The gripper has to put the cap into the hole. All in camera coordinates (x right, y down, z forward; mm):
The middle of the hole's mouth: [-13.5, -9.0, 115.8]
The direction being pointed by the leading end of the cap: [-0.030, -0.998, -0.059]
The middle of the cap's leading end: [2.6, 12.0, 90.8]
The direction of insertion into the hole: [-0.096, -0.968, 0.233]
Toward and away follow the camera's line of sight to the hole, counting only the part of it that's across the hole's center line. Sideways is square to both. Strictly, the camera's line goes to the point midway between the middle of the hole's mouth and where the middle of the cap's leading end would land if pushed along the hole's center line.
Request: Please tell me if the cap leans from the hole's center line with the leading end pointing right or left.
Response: Right
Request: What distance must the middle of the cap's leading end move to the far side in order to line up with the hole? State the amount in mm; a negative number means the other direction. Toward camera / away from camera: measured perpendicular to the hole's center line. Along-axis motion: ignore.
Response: +20
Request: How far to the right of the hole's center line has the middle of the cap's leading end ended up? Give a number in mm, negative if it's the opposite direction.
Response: +13
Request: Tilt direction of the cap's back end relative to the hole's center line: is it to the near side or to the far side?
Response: Far side
